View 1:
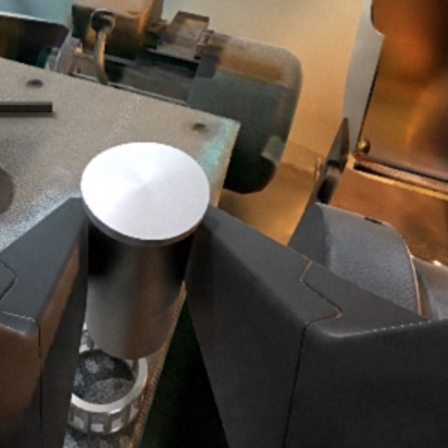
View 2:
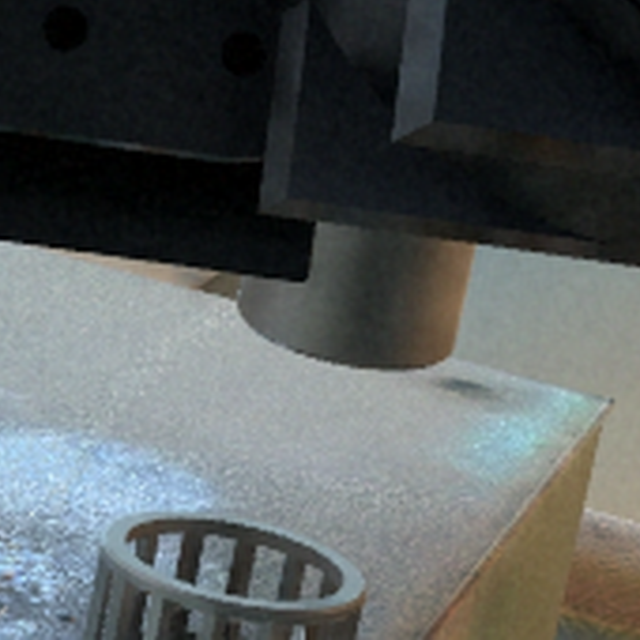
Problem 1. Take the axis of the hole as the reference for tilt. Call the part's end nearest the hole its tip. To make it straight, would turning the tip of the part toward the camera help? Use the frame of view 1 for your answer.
Yes

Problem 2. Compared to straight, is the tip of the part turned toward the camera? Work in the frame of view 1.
No

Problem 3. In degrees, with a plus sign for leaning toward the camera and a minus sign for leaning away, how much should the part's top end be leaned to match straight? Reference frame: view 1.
-3°

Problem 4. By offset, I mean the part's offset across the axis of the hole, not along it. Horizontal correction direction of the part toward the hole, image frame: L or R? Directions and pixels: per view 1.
L

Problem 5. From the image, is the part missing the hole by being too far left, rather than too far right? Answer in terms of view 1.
No
